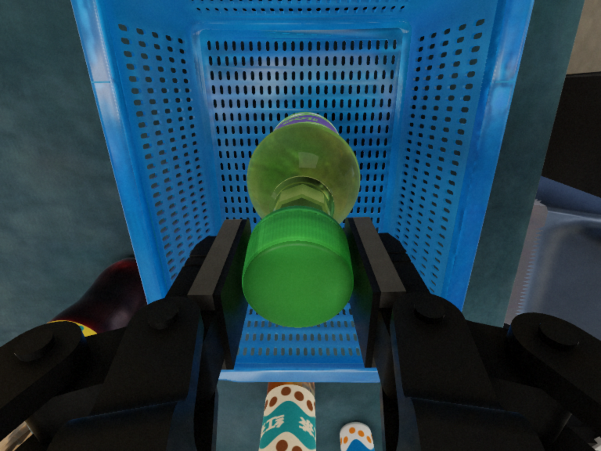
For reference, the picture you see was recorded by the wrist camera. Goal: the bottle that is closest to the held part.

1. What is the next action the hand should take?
Tilt the held part's rear end 4 degrees towards the camera, pivoting on its leading end. Move the held part 4.6 mm away from the camera. Then push it straight on.

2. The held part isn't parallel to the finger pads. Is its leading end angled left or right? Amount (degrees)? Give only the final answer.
Right, 1 degree
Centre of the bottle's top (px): (300, 223)
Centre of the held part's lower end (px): (298, 250)
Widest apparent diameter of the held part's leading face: 99 px
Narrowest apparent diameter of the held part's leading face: 84 px
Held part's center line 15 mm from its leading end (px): (297, 280)
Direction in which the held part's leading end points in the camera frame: [0.00, -0.46, 0.89]
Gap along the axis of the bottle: 32.1 mm
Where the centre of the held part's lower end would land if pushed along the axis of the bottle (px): (300, 213)
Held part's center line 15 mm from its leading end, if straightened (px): (296, 277)
